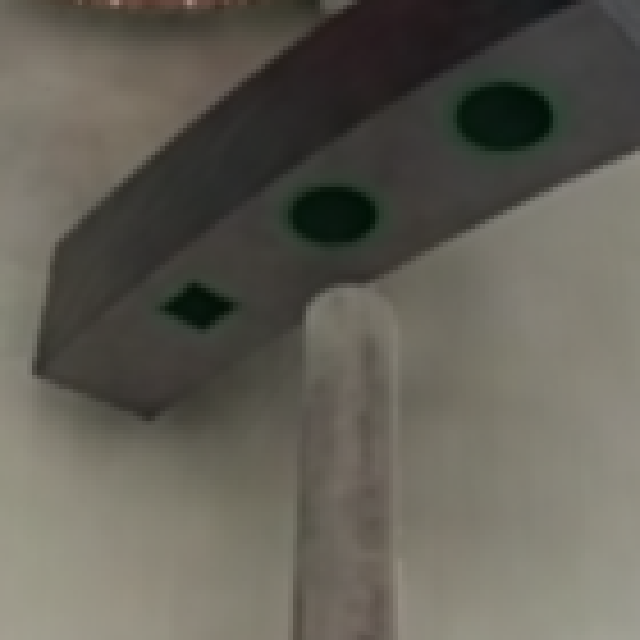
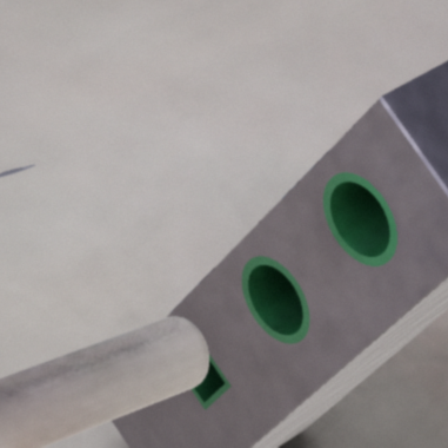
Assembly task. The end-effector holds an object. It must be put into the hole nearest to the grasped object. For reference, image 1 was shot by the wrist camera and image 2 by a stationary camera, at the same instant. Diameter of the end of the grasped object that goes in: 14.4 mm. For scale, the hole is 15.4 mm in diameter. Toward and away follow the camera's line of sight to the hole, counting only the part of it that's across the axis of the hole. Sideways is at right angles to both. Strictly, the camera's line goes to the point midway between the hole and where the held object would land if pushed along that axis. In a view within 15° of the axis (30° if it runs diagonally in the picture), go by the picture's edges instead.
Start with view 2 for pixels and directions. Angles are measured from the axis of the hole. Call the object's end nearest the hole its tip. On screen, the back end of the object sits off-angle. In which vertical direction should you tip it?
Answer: Down
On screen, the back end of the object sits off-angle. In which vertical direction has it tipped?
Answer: Up
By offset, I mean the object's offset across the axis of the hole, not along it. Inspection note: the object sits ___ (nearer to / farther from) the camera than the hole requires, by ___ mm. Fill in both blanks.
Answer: Nearer to, 4.0 mm
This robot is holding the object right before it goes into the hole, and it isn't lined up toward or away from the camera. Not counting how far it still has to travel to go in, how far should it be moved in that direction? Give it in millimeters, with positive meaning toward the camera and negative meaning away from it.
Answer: -4.0 mm
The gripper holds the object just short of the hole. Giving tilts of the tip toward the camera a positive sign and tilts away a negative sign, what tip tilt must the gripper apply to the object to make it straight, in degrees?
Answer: +5°
